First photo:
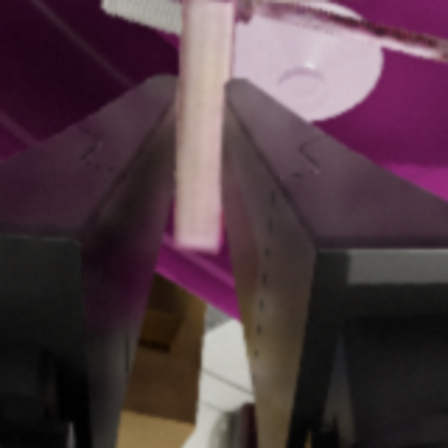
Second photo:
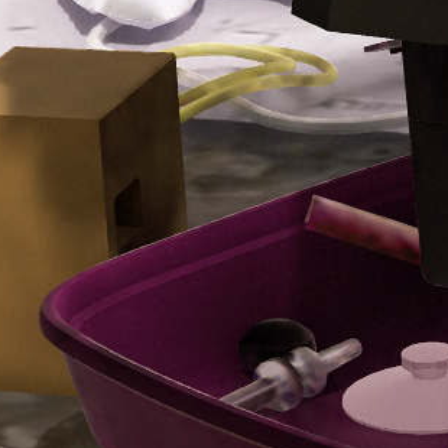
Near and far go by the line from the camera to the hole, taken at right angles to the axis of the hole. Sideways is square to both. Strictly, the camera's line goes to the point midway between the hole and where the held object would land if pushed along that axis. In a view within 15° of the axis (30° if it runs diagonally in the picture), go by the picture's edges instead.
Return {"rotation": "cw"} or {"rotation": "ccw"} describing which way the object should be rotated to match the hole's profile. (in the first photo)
{"rotation": "ccw"}
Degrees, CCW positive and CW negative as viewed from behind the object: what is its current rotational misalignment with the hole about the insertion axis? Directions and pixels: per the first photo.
-14°
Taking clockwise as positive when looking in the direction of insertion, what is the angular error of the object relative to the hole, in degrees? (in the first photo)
14°
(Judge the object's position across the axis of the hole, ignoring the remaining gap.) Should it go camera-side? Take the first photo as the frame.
No.
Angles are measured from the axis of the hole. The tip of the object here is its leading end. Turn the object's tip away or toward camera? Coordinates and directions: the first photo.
away
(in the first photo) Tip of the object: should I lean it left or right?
Left.
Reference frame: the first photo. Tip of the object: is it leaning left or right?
Right.
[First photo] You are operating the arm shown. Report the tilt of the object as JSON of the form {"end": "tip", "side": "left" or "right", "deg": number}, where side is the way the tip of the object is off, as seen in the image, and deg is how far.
{"end": "tip", "side": "right", "deg": 20}
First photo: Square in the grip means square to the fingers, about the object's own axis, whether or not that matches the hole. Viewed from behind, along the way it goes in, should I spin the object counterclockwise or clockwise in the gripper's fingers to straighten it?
counterclockwise
